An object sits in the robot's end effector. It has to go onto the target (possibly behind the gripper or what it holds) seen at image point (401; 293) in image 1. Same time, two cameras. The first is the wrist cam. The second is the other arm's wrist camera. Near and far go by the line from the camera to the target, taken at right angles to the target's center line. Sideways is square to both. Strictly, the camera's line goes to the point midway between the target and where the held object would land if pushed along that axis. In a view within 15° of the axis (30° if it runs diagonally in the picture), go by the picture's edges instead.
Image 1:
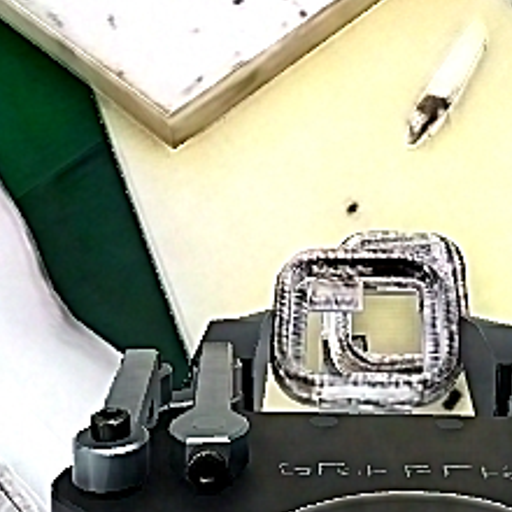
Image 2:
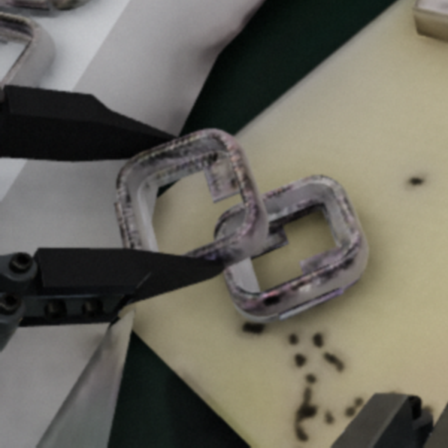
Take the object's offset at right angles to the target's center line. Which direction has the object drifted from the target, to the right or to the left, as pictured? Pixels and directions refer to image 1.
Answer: It has drifted to the left.

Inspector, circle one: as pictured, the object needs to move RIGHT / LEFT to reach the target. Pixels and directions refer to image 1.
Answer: Right

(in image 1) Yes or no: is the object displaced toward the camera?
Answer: Yes

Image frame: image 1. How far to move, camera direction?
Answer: 24.8 mm away from the camera.

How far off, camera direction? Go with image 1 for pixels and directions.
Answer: 24.8 mm too close to the camera.
